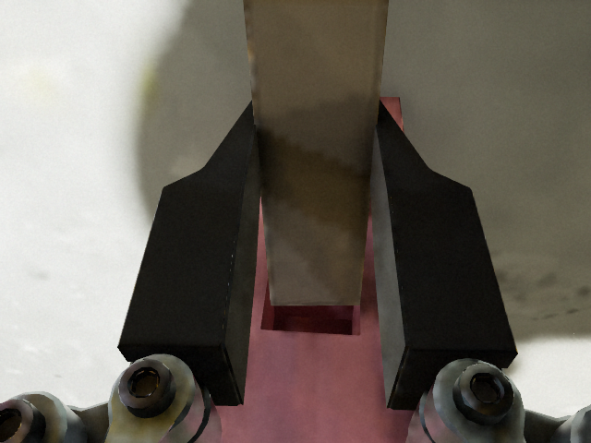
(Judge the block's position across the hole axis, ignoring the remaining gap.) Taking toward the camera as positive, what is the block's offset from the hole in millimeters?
-2 mm
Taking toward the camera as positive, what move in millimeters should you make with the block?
2 mm
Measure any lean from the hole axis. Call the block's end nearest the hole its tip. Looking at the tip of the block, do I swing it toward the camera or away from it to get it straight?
Away
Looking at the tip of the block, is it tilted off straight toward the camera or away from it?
Toward
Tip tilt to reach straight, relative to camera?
6.6° away from the camera.
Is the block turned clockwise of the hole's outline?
No.
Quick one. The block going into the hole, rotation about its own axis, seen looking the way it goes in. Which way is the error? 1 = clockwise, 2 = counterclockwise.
2
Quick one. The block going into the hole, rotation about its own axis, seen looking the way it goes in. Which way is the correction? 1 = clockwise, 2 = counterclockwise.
1
